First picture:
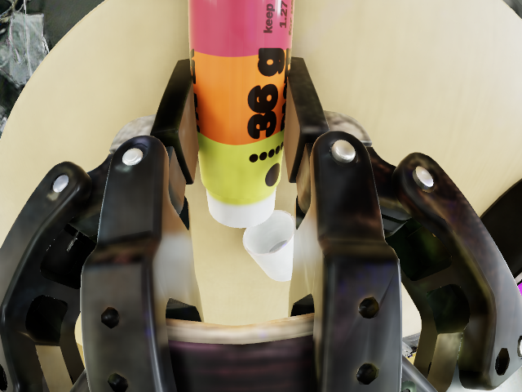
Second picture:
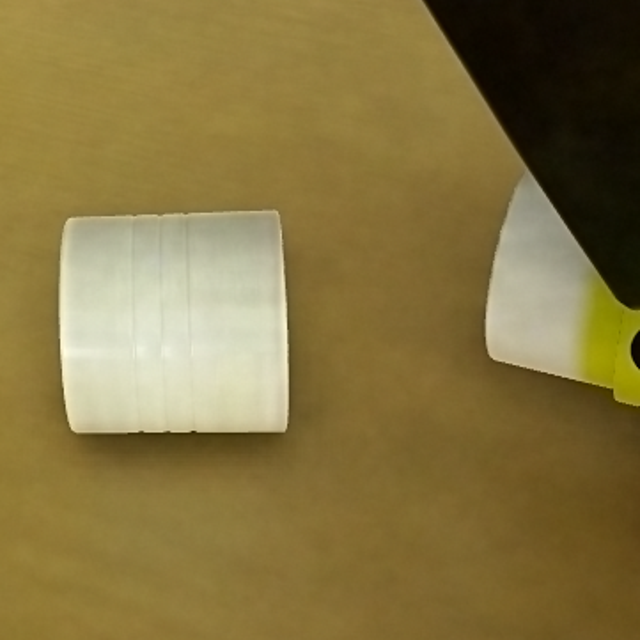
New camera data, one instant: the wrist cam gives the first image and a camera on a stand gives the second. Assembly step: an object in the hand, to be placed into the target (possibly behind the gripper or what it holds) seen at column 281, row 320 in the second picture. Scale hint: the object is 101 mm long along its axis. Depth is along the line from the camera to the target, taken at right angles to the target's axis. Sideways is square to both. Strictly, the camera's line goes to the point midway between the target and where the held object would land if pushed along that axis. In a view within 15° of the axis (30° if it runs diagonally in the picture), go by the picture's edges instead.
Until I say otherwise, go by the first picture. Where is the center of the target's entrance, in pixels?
(268, 231)

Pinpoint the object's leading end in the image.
(241, 204)

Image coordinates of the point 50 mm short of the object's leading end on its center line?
(240, 77)

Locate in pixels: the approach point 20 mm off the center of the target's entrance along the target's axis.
(250, 205)

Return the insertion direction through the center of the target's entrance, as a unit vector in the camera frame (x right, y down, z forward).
[0.41, 0.69, 0.59]

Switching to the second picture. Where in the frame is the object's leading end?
(516, 256)

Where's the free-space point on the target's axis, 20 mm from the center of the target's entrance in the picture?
(438, 316)

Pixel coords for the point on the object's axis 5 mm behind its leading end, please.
(558, 265)

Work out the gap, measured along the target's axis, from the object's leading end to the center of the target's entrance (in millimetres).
29 mm

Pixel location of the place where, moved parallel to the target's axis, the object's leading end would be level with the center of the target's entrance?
(281, 263)

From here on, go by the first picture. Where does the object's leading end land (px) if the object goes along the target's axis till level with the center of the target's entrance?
(269, 244)

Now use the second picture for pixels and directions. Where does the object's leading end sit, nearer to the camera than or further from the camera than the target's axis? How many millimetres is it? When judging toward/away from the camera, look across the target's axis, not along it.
nearer, 5 mm

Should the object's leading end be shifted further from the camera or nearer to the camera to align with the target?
further

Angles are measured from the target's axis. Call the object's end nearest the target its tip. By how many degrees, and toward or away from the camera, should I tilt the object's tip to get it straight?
22 degrees, toward the camera.

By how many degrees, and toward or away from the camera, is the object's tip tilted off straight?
22 degrees, away from the camera.
